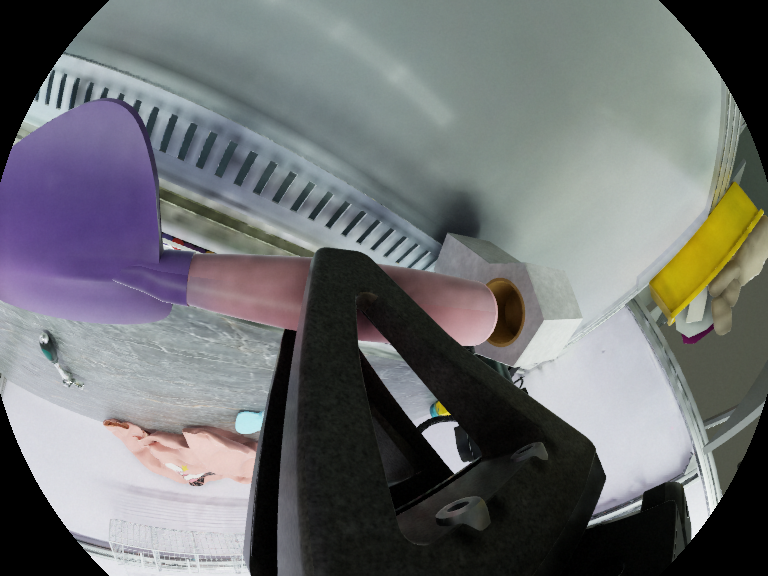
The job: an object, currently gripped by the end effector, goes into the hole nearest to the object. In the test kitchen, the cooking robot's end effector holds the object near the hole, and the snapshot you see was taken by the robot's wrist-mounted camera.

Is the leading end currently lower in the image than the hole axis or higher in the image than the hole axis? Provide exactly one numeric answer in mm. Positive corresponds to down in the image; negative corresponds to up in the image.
0.0

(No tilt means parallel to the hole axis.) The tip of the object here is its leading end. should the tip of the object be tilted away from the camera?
no

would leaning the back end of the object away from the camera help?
yes

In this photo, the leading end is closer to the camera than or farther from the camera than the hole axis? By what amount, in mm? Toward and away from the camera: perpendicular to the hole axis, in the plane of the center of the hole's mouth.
0.1 mm farther

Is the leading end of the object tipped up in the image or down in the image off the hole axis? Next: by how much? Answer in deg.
0°
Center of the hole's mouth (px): (499, 312)
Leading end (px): (473, 312)
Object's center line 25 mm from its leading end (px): (432, 310)
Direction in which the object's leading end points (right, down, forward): [0.83, 0.08, 0.56]
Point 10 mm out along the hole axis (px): (483, 312)
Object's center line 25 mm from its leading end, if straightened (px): (424, 311)
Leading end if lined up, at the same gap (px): (473, 311)
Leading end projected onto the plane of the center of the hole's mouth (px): (498, 312)
